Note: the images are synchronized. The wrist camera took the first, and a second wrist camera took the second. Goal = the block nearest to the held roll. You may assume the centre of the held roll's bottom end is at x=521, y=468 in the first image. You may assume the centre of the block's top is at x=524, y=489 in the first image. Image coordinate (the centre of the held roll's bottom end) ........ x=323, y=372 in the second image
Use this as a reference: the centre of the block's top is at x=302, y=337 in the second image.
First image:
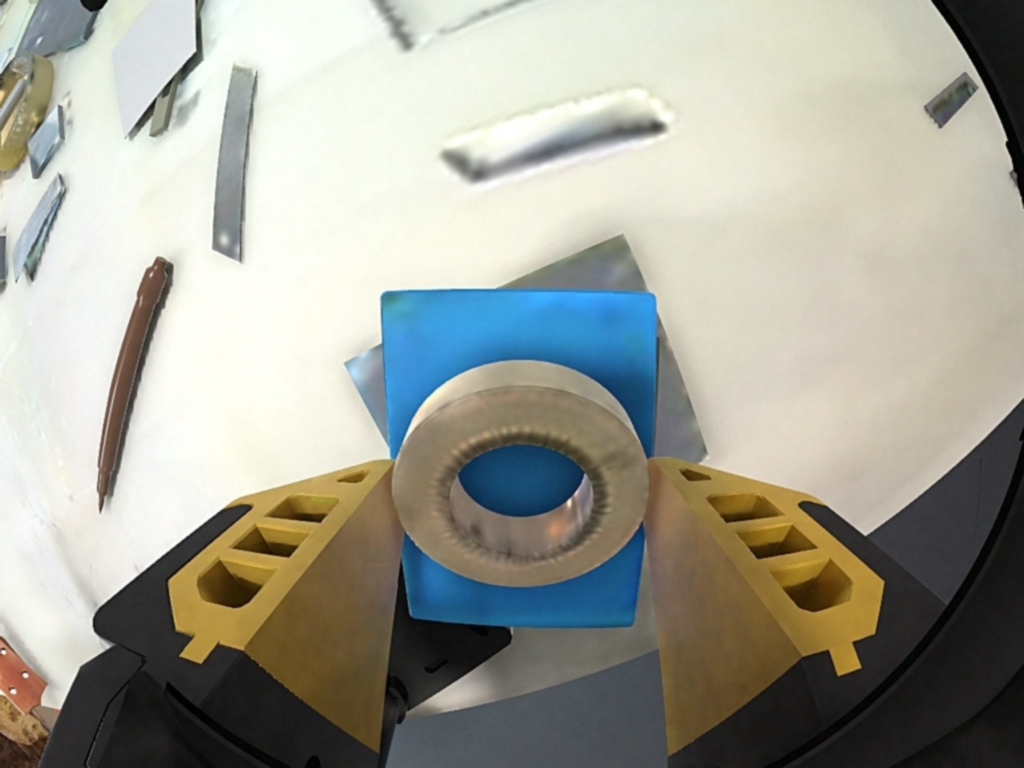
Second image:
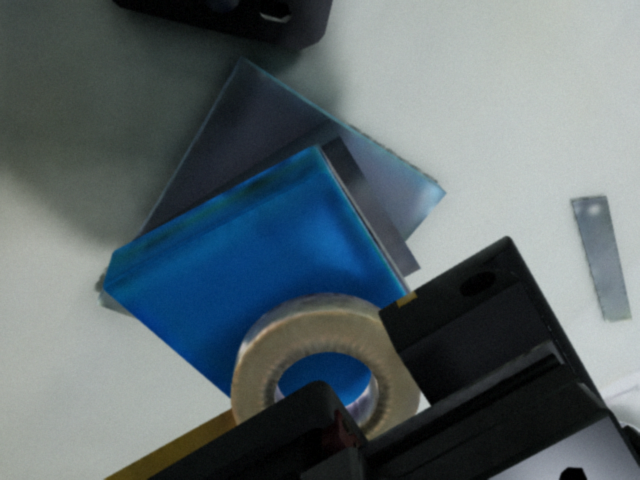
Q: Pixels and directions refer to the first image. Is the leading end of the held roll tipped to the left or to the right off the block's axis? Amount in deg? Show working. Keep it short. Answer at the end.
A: Leading end at x=521, y=468
10 mm back along its center line: x=521, y=496
If it were straight, that would be at x=521, y=486
The difference has a component of 1.0 px to the left
At about 4.8 px/mm, that's 1.0 / 4.8 = 0.2 mm
Its rear end leans asin(0.2 / 10) = 1° that way, so its leading end points to the right
Answer: 1° right

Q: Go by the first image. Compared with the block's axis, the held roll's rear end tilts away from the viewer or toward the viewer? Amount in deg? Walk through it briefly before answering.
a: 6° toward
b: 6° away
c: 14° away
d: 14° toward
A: If it were straight, the held roll would be seen about 22° from end-on
It's seen about 36° from end-on
Its rear end leans 36 - 22 = 14° away from the viewer, so its leading end points toward the viewer
Answer: c

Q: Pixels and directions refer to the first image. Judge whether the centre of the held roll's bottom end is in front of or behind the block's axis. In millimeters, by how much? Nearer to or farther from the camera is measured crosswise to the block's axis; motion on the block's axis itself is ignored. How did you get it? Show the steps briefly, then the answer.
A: The first image: leading end at x=521, y=468, block at x=524, y=489
The second image: leading end at x=323, y=372, block at x=302, y=337
Let g be the gap along the axis, d the offset away from the first image's camera, and s the offset to the right in the first image
s ≈ -0.5 mm
In the first image it looks -4.8 mm out along the axis: 0.42 g + 0.91 d = -4.8
In the second image it looks 11.6 mm out along the axis: 0.68 g - 0.67 d + 0.3 s = 11.6
Solving: g = 8.3 mm, d = -9.1 mm
Answer: 9.1 mm in front
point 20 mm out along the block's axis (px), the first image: x=526, y=528
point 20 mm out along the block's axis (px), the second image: x=312, y=386
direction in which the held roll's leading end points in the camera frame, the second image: [-0.07, -0.33, 0.94]
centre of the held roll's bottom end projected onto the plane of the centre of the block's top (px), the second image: x=318, y=352
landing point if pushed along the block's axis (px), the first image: x=520, y=456

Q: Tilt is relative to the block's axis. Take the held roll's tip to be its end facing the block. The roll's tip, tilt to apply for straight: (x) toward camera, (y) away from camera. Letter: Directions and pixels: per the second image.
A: x
